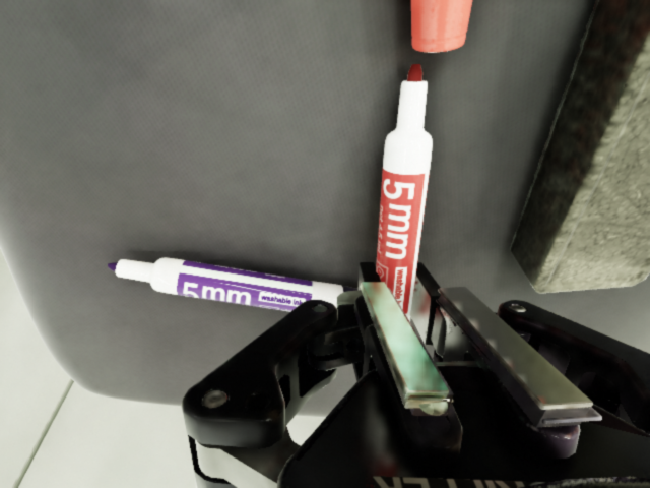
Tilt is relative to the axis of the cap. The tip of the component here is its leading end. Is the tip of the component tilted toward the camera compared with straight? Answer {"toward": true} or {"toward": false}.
{"toward": false}

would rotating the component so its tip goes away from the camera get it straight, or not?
no

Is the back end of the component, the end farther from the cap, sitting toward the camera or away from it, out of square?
Toward the camera

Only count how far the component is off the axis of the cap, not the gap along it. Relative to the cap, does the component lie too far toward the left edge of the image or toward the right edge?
It lies too far toward the left edge.

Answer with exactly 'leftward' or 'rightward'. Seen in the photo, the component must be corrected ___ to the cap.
rightward

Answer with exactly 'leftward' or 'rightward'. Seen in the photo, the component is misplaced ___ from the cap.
leftward

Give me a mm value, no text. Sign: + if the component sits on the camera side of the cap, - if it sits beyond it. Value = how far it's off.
-4.2

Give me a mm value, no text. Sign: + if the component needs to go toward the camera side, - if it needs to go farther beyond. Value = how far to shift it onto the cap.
4.2

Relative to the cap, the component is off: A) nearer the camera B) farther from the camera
B

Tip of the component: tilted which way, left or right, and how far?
3° to the right

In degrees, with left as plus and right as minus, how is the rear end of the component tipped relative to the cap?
+3°
